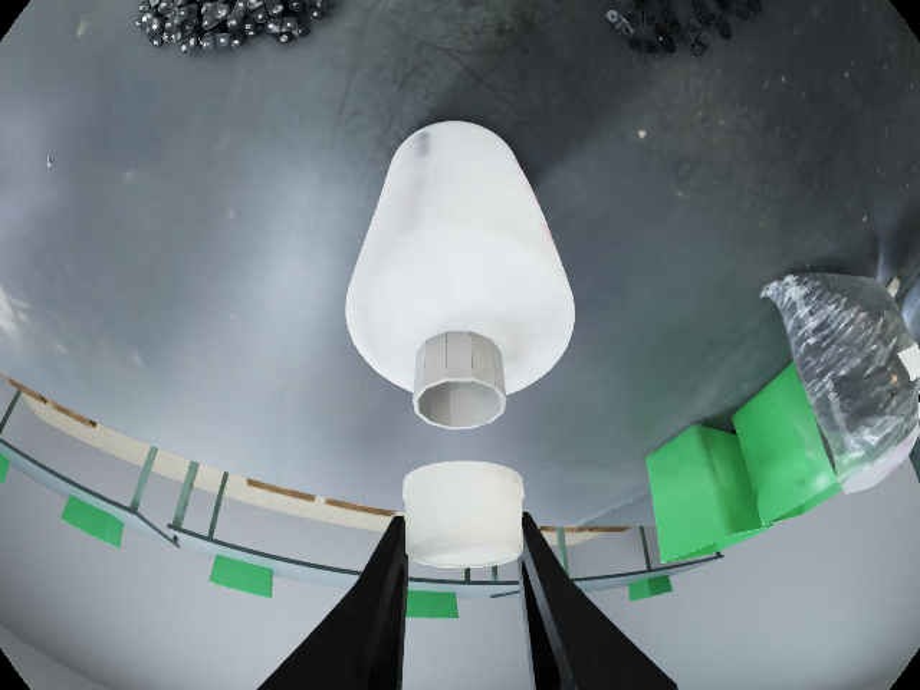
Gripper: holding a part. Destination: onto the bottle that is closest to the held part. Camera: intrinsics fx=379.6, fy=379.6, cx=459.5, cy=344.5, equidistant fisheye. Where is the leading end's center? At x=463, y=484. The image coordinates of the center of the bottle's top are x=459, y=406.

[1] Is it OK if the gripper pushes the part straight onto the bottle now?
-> No. Swing the part's tail end 2 degrees away from the camera, pivoting on its leading end. Shift the part 1 mm left and 13 mm toward the camera. Then push it straight on.
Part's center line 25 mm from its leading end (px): x=465, y=555
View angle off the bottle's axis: 57 degrees
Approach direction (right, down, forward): [-0.01, -0.74, 0.68]
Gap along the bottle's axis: 24 mm
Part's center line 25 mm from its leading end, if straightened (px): x=464, y=556
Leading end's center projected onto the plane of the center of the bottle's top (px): x=462, y=424
